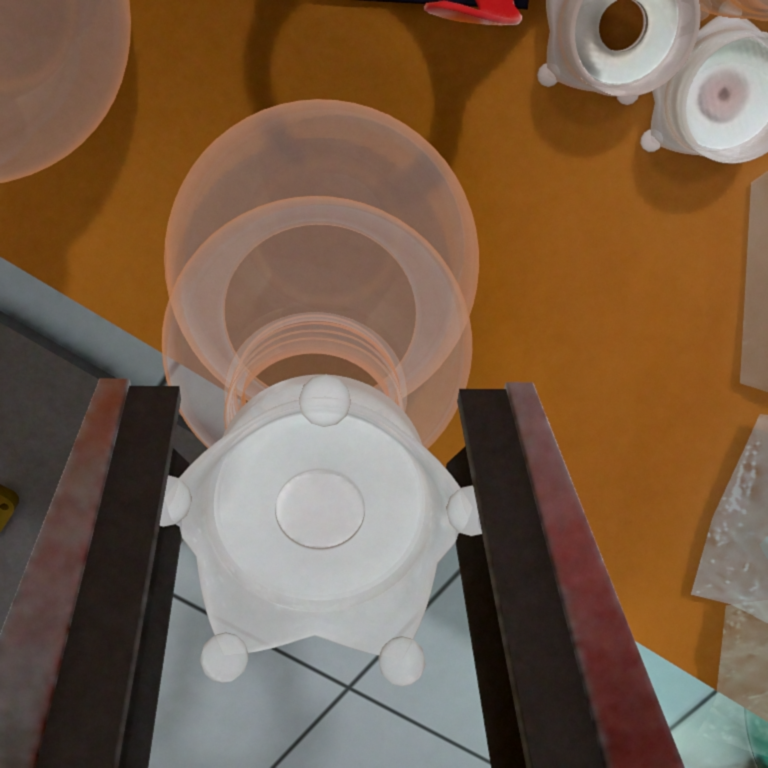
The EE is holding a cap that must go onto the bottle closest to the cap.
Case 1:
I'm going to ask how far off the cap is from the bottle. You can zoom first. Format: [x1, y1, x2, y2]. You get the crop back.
[90, 230, 540, 680]
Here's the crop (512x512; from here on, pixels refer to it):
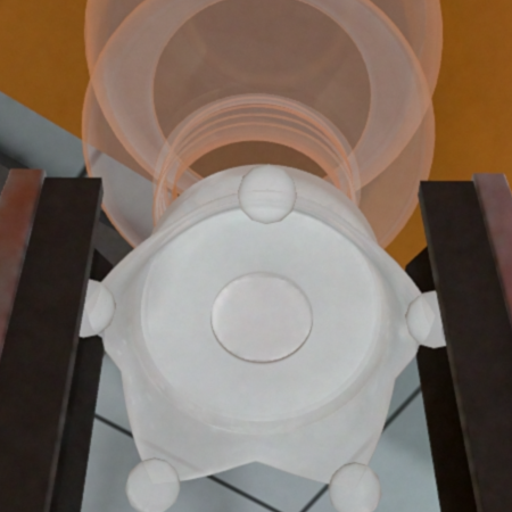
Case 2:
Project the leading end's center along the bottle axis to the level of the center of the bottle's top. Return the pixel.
(266,211)
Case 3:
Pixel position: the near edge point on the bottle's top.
(258,128)
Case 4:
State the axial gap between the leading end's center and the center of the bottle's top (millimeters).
22.6 mm
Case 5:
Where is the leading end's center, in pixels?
(263,278)
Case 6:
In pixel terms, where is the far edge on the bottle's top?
(250,304)
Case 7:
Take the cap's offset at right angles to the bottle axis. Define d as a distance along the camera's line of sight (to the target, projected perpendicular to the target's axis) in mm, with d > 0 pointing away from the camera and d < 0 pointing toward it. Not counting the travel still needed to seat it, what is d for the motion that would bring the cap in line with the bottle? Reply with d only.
2.0
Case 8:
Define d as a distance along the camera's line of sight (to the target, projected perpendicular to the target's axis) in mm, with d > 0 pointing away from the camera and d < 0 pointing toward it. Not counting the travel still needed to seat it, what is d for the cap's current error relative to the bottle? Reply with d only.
-2.0
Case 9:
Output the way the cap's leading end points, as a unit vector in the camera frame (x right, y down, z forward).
[-0.05, -0.30, 0.95]
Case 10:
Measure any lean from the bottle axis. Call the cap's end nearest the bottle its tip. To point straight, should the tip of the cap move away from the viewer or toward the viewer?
toward
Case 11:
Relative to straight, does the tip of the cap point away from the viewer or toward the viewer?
away
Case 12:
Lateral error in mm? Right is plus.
2.1 mm
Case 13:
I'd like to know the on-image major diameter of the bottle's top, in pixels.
200 px
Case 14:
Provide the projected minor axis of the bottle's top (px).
172 px
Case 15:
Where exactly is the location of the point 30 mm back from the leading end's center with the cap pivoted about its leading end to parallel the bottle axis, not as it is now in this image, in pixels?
(259,399)
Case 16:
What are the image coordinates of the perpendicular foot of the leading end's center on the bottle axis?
(250,288)
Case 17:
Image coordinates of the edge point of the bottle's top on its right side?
(354,225)
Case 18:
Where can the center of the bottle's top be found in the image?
(254,220)
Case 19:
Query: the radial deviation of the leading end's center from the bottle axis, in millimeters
2.8 mm
